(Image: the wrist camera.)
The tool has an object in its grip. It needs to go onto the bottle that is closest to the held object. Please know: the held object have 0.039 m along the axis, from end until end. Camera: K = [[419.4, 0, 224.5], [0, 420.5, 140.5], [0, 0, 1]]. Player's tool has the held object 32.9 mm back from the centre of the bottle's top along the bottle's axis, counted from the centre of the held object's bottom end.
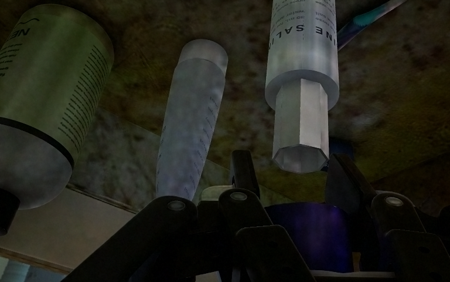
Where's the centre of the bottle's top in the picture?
[300, 159]
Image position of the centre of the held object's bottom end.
[297, 218]
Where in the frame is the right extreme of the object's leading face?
[347, 217]
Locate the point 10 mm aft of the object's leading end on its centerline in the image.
[299, 246]
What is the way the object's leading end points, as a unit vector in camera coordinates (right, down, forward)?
[0.02, -0.88, 0.47]
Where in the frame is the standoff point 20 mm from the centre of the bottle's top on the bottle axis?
[299, 201]
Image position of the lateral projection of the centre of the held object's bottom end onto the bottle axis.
[299, 232]
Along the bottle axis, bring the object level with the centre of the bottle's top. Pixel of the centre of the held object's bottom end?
[299, 143]
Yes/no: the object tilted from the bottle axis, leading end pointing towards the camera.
yes
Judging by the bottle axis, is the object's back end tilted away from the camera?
yes
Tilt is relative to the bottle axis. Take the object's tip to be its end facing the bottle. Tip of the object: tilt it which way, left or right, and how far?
5° to the right
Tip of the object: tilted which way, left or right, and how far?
5° to the left
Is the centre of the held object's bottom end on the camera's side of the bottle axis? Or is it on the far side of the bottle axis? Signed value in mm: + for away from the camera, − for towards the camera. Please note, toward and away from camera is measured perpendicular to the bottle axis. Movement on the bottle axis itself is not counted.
-12
